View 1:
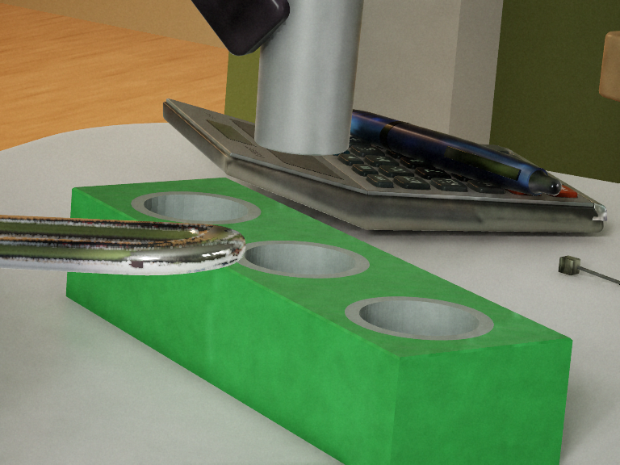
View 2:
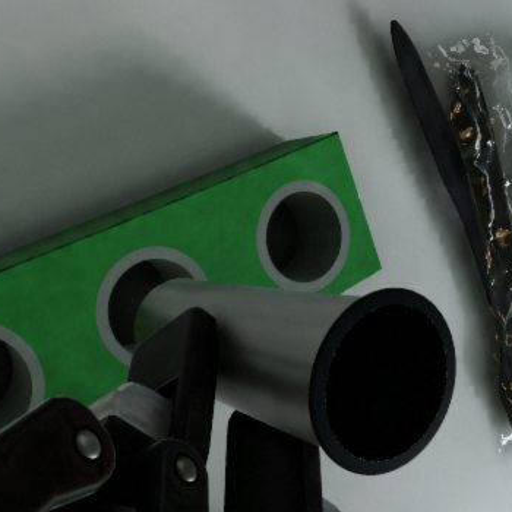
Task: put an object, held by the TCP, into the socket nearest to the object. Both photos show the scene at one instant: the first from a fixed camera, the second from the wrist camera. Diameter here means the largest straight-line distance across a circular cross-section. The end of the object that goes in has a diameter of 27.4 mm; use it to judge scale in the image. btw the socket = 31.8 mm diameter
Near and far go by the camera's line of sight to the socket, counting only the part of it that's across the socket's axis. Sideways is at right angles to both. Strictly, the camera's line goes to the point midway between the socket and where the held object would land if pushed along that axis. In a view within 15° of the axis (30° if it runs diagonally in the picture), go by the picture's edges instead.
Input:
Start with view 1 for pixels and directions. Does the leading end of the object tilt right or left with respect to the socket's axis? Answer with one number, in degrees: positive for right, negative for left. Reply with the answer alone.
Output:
0

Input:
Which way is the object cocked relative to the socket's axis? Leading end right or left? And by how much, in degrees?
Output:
0 degrees

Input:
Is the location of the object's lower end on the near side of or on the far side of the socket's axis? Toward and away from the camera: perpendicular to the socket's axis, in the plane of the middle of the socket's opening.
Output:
Far side

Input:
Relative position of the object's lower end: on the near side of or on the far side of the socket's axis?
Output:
Far side

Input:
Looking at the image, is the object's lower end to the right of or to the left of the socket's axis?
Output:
Left

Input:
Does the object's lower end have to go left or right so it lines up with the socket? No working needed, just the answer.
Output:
Right

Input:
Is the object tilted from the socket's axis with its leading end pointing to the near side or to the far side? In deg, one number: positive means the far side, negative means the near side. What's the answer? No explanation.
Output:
0

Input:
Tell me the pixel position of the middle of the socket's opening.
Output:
[300, 258]

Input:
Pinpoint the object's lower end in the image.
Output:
[301, 144]

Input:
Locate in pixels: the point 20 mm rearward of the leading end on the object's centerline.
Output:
[307, 75]

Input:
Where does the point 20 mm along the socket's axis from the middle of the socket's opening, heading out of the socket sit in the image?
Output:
[305, 190]

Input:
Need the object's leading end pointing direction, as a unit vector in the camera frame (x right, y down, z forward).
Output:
[-0.08, 0.96, 0.25]

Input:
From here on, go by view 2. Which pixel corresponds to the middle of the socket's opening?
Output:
[156, 309]

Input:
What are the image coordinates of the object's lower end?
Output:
[180, 327]

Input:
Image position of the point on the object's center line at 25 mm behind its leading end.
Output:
[226, 341]

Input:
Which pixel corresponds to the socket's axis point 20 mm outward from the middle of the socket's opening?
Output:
[184, 317]

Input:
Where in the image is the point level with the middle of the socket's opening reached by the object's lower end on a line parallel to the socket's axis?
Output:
[136, 313]

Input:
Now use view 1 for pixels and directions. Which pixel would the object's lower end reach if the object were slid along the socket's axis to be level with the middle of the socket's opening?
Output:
[292, 252]
